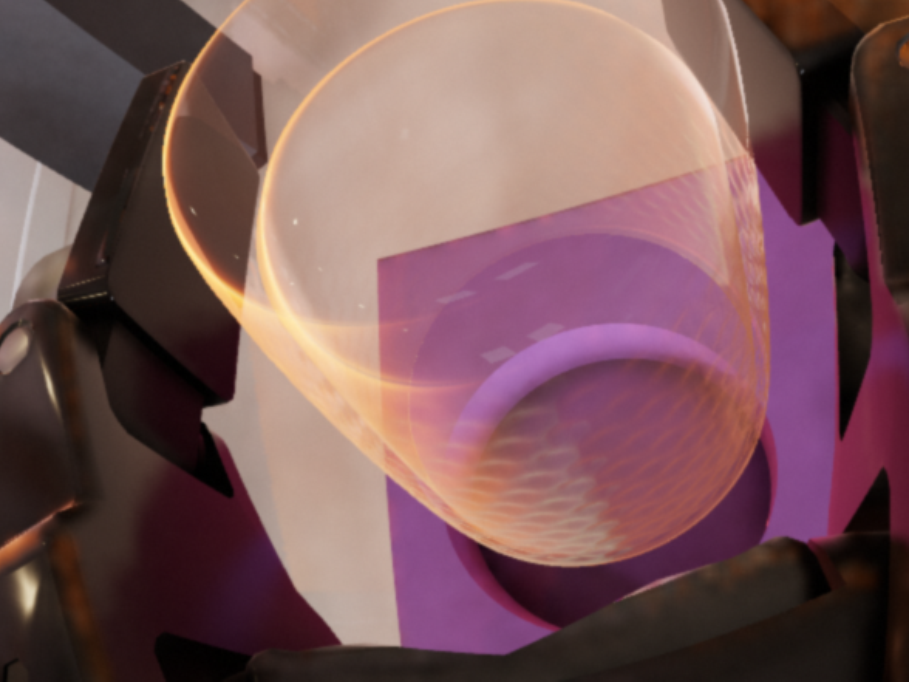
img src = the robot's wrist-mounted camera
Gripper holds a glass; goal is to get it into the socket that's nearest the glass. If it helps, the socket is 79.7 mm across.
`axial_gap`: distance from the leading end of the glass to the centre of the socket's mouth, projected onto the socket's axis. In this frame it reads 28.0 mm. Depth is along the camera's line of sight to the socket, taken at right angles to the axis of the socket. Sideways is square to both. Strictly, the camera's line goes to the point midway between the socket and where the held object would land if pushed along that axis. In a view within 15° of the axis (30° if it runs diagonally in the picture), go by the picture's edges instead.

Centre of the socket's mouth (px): [603, 472]
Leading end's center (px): [576, 381]
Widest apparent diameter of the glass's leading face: 372 px
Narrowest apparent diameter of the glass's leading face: 333 px
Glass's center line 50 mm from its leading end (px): [517, 260]
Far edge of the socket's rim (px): [530, 346]
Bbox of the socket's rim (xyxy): [441, 323, 777, 637]
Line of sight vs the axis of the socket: 16°
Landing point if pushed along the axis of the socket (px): [598, 422]
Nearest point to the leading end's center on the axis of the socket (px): [581, 439]
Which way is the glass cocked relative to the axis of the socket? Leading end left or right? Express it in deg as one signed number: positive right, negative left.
-1
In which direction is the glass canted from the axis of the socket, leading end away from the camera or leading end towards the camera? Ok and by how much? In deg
Away, 1°
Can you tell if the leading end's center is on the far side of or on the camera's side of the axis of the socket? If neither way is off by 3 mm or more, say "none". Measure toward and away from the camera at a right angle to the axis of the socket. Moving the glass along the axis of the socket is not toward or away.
Far side
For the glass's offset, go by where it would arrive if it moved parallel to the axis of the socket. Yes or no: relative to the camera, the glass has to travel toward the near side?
Yes
